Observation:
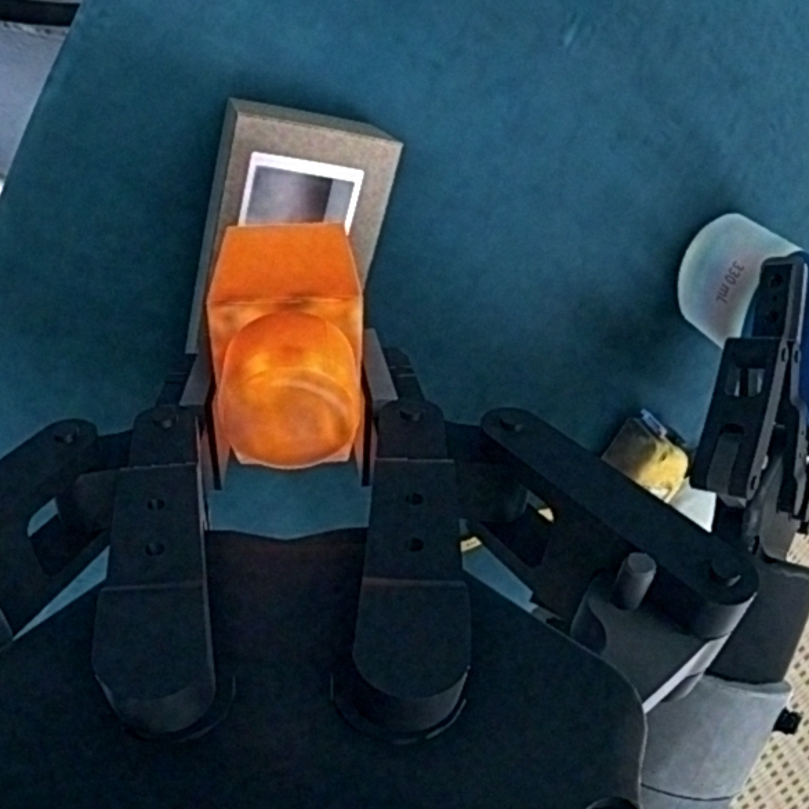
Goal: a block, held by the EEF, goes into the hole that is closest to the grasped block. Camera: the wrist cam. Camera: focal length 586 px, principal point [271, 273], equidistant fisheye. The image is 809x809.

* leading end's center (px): [290, 329]
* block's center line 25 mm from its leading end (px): [290, 383]
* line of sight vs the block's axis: 30°
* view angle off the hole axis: 26°
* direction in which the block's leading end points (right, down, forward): [0.03, -0.42, 0.91]
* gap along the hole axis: 26.6 mm
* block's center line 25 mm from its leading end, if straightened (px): [308, 381]
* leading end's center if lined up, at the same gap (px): [301, 310]
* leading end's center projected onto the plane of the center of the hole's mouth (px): [275, 287]
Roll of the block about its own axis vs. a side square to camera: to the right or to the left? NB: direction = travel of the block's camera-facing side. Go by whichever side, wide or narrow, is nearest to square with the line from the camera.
left
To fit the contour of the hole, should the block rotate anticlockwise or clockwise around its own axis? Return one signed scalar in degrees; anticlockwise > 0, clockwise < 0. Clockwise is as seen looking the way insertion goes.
-14
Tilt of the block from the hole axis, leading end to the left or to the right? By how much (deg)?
9° right
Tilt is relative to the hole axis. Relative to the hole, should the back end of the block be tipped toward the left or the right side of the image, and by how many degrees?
Toward the right side, 9 degrees
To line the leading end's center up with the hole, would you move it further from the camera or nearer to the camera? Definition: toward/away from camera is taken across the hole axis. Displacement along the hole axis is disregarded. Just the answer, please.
nearer
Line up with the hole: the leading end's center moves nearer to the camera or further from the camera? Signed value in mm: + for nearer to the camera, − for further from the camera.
4.6
